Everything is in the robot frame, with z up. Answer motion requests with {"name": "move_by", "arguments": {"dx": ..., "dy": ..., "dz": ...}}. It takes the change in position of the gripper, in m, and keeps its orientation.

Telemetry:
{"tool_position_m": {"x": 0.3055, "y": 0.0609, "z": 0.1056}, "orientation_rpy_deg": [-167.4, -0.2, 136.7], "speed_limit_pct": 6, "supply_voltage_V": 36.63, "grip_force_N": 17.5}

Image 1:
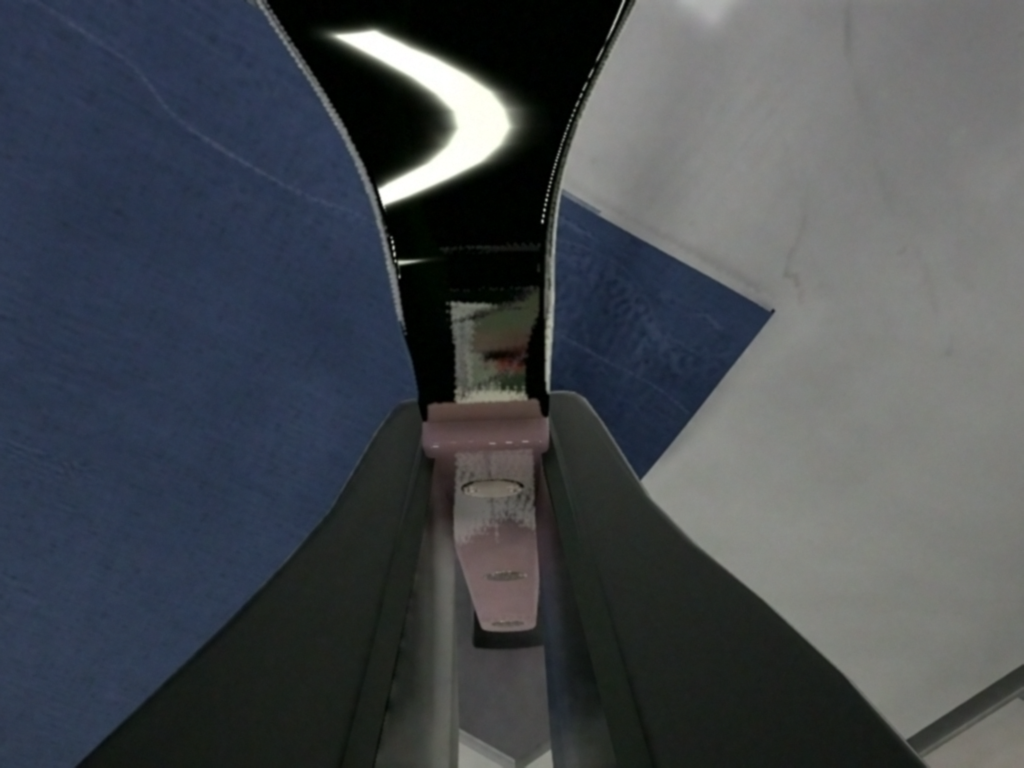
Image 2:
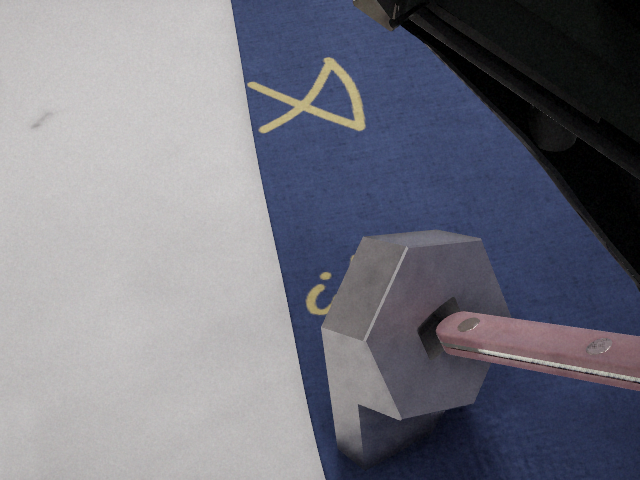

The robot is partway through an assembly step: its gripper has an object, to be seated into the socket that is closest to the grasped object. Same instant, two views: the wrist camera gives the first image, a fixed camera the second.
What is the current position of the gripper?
{"x": 0.3055, "y": 0.0609, "z": 0.1056}

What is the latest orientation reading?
[-167.4, -0.2, 136.7]

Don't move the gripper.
{"name": "move_by", "arguments": {"dx": 0.0000, "dy": 0.0000, "dz": 0.0000}}
